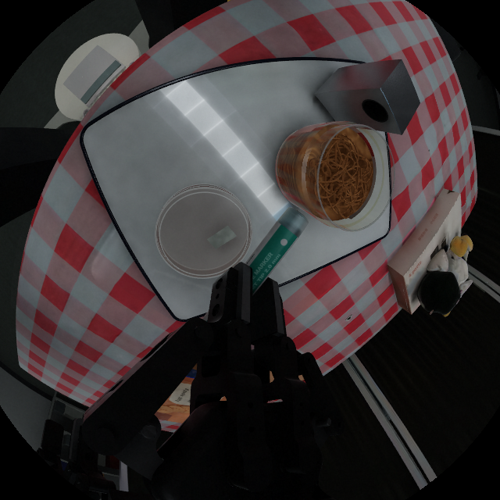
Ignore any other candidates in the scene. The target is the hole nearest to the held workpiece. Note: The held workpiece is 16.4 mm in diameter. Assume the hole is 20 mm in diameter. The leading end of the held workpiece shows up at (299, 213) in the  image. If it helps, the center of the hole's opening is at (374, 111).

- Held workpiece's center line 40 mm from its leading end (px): (259, 266)
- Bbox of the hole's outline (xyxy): [363, 100, 386, 121]
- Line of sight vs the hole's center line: 50.6°
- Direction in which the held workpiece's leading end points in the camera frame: [0.60, -0.79, -0.15]
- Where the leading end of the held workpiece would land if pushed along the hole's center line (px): (380, 105)
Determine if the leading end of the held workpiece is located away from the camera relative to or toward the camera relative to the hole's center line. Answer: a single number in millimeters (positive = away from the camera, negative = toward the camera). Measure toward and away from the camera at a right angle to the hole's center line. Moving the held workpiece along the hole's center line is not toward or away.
-9.7
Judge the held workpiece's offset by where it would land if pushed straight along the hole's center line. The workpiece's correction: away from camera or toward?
Away from the camera.
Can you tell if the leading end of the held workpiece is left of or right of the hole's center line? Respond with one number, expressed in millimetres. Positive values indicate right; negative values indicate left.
0.7
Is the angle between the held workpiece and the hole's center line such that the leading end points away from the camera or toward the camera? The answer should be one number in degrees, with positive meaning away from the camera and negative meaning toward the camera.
4.2
